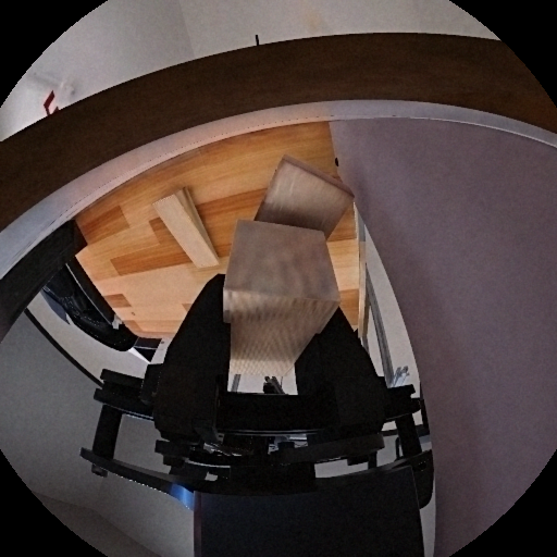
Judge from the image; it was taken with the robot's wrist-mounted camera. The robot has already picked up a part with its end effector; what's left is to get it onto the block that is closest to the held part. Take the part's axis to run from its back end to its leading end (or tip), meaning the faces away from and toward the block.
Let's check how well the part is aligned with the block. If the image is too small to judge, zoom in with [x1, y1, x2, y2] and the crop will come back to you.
[160, 100, 450, 390]
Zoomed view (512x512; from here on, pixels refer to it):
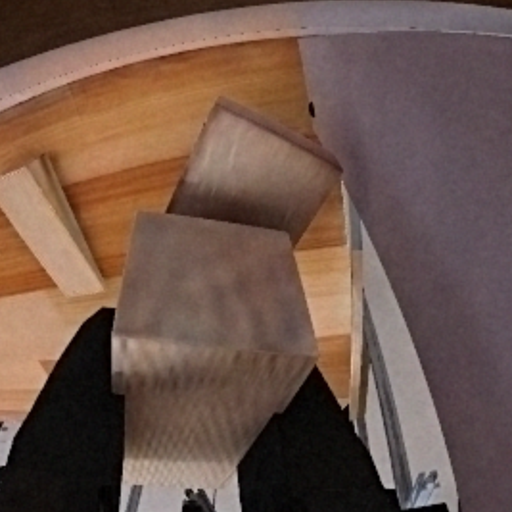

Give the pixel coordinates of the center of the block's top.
(191, 302)

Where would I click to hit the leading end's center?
(189, 326)

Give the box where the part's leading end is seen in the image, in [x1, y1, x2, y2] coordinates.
[125, 207, 288, 396]

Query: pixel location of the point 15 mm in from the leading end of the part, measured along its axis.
(188, 380)

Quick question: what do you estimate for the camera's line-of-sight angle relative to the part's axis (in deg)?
49.6

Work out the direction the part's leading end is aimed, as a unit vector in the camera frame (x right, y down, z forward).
[-0.02, -0.74, 0.67]

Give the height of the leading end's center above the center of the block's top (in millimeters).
7.1

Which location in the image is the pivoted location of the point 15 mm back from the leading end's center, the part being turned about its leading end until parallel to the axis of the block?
(178, 373)

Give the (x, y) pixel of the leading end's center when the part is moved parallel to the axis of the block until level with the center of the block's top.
(193, 307)

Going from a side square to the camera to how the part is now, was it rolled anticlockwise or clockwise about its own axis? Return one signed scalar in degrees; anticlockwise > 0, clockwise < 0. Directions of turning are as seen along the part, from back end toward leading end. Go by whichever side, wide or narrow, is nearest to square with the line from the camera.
-8.0

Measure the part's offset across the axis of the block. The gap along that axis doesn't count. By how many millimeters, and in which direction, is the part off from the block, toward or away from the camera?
1.6 mm away from the camera

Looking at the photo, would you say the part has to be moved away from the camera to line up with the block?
No

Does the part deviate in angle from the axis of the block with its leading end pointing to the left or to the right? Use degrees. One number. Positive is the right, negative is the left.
-9.6

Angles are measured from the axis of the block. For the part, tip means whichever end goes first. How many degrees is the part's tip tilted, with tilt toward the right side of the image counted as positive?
-9.6°

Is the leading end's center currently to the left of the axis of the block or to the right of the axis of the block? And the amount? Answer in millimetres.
0.9 mm right

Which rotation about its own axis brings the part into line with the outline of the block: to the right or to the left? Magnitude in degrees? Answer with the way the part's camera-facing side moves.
12.8° right

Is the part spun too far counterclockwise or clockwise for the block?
Counterclockwise

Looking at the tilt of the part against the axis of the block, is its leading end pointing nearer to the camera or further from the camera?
Nearer

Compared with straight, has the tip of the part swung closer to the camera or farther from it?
closer
